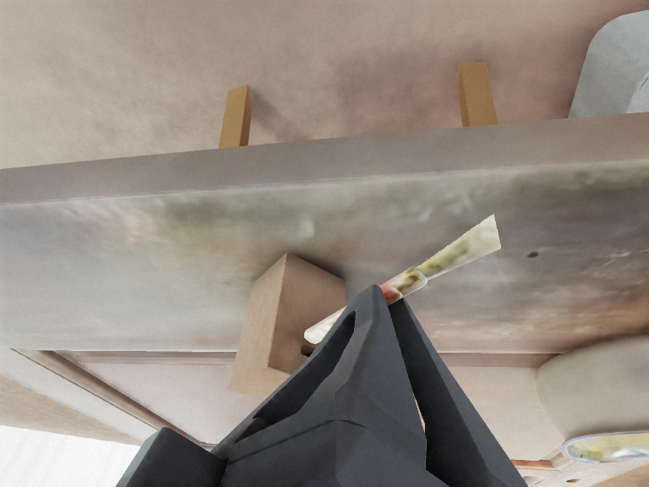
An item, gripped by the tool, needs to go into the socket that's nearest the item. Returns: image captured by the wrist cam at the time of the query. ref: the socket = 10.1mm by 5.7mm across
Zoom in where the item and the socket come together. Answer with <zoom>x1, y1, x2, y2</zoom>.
<zoom>250, 290, 350, 390</zoom>
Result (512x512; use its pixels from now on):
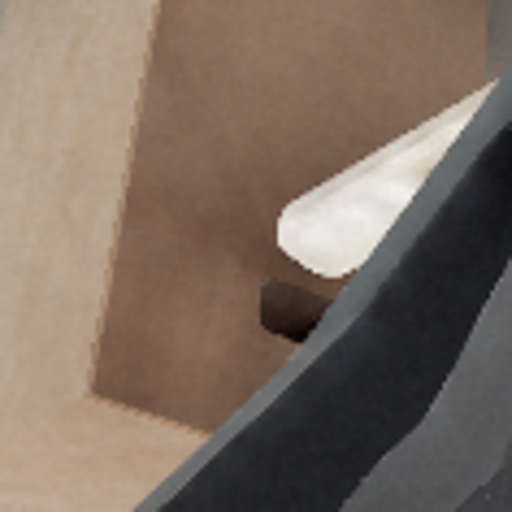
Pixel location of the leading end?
(301, 247)
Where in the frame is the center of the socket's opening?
(301, 315)
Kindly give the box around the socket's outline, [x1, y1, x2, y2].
[259, 278, 342, 353]
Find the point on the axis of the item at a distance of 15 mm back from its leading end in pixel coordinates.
(389, 197)
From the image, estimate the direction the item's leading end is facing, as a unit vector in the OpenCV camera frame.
[-0.58, 0.49, 0.66]
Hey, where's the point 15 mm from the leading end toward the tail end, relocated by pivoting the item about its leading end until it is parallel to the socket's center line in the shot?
(392, 193)
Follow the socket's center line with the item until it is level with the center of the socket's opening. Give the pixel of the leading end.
(255, 273)
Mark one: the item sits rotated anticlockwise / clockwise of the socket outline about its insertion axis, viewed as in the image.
clockwise
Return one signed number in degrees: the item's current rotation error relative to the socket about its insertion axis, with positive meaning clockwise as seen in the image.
17
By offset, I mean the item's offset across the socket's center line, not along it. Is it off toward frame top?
Yes
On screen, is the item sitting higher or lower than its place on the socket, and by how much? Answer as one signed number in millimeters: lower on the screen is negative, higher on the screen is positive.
+6 mm
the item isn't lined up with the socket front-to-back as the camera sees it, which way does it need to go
back, away from the camera
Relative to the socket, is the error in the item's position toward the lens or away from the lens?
Toward the lens
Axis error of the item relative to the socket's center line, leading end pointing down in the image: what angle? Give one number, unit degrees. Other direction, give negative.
-1
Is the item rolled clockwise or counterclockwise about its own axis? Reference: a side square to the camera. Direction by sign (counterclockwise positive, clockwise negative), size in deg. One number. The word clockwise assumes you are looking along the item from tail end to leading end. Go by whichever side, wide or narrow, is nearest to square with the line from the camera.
31
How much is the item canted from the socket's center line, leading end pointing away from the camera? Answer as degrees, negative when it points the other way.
2
